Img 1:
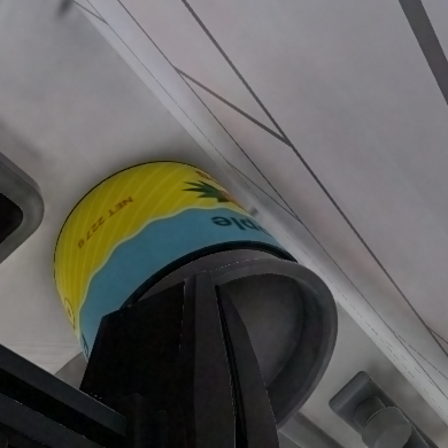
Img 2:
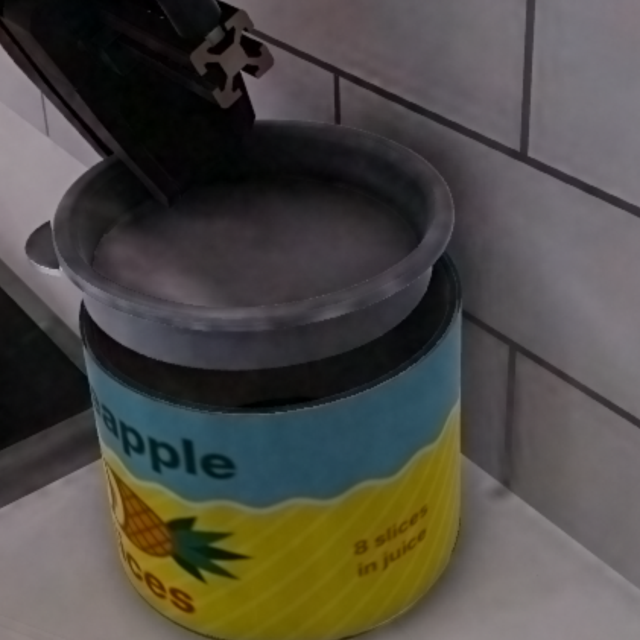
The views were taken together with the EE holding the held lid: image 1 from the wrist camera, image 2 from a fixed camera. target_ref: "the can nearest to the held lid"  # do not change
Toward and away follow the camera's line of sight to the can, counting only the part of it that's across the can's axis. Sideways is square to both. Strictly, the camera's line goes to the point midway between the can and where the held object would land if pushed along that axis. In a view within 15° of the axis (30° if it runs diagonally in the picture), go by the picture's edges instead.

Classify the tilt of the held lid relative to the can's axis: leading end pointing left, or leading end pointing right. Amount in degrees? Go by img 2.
1° left
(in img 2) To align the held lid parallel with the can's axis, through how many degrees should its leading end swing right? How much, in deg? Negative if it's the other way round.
1
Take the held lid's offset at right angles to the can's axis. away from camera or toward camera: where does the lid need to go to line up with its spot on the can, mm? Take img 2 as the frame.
toward camera, 2.8 mm
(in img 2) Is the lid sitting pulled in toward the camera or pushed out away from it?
Pushed out away from the camera, 2.8 mm.
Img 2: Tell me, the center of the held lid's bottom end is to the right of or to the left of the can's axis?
Left
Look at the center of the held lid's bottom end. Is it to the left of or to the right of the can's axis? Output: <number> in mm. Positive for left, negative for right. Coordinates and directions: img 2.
1.8
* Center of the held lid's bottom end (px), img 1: (210, 345)
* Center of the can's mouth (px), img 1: (211, 342)
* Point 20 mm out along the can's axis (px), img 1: (245, 393)
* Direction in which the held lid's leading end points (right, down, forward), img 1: [-0.46, -0.42, 0.79]
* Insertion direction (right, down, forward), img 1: [-0.44, -0.43, 0.79]
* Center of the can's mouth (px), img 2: (270, 292)
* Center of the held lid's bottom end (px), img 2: (257, 265)
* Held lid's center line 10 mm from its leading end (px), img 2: (254, 214)
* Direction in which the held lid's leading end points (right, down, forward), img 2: [0.03, 0.89, 0.46]
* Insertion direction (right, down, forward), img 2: [0.05, 0.89, 0.46]
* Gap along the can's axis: 3.8 mm
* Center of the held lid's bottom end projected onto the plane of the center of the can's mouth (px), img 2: (258, 283)
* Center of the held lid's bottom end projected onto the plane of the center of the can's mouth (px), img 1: (204, 336)
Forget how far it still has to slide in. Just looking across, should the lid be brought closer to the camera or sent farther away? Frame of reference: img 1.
farther away
